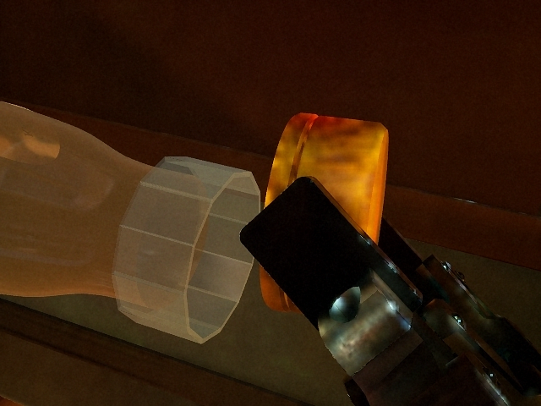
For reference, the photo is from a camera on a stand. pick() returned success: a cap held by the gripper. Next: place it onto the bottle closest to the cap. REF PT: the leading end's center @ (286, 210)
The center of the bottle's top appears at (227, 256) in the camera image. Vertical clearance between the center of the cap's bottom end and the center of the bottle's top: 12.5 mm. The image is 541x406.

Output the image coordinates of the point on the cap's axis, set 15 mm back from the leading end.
(341, 218)
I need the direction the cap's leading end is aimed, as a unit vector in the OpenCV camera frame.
[-0.97, -0.13, 0.22]
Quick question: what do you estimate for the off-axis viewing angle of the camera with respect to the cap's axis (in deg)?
79
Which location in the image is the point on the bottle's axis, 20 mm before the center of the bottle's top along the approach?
(296, 276)
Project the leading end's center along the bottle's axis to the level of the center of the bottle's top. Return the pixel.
(243, 200)
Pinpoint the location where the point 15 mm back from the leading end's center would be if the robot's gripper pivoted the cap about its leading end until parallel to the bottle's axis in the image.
(340, 224)
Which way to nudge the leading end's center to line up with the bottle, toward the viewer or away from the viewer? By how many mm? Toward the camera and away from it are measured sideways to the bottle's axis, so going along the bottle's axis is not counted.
0.7 mm toward
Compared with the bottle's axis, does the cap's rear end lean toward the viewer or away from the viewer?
Away
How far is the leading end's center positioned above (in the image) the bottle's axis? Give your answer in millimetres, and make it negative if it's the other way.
15.8
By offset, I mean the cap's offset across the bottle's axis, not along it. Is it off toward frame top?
Yes
